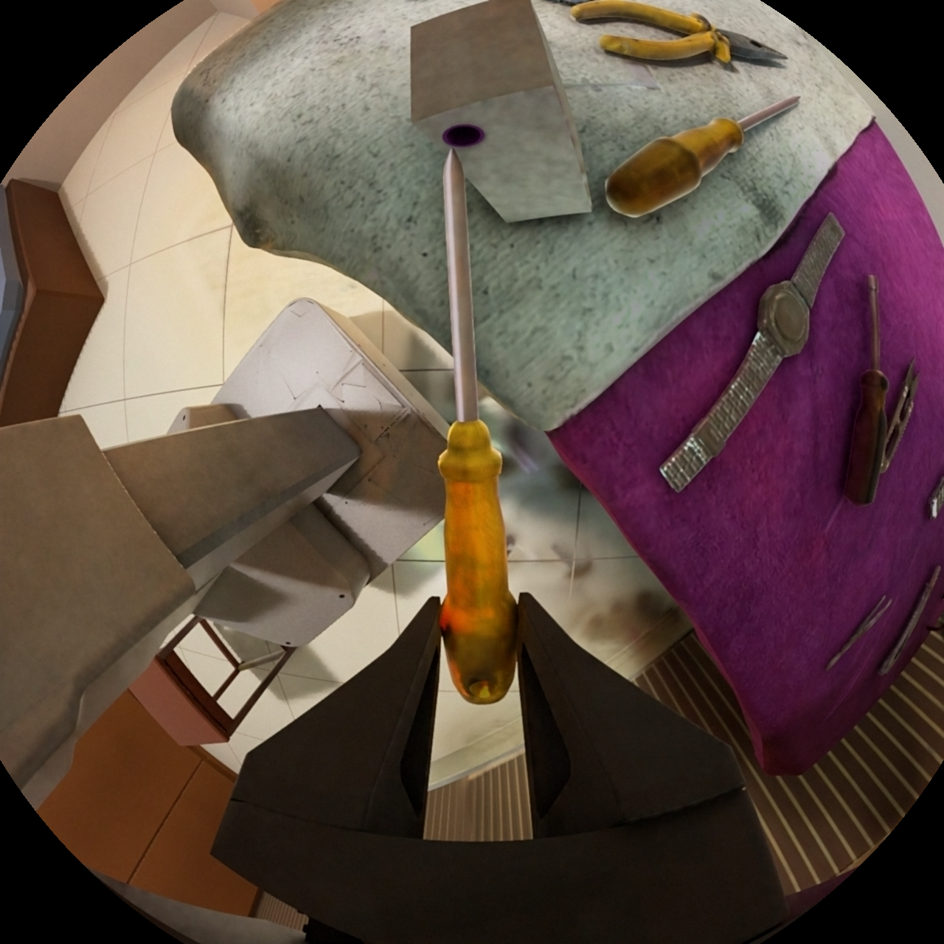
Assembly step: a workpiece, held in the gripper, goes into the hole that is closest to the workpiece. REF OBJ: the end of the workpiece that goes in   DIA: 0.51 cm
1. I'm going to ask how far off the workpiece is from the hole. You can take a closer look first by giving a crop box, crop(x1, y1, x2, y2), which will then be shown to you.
crop(410, 120, 550, 260)
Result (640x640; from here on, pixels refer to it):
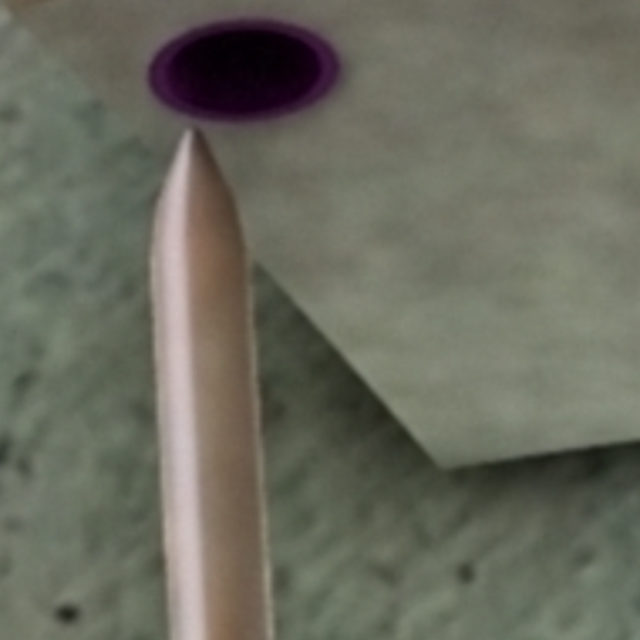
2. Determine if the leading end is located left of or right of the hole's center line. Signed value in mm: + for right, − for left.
-3.0
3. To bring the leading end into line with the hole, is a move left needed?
no
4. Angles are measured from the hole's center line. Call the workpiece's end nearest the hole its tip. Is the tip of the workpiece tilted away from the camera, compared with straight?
No
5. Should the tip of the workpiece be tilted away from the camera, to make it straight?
Yes
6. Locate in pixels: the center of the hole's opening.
(243, 72)
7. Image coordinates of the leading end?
(192, 133)
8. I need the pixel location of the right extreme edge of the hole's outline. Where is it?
(323, 68)
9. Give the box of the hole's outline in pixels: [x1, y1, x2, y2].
[164, 28, 322, 114]
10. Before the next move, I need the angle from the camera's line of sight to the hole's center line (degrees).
52 deg
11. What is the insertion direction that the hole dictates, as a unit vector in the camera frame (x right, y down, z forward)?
[-0.07, -0.97, -0.21]
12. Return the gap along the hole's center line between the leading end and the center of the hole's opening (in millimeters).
4.1 mm
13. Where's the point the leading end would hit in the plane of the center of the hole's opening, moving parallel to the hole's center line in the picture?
(189, 79)
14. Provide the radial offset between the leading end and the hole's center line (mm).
3.0 mm
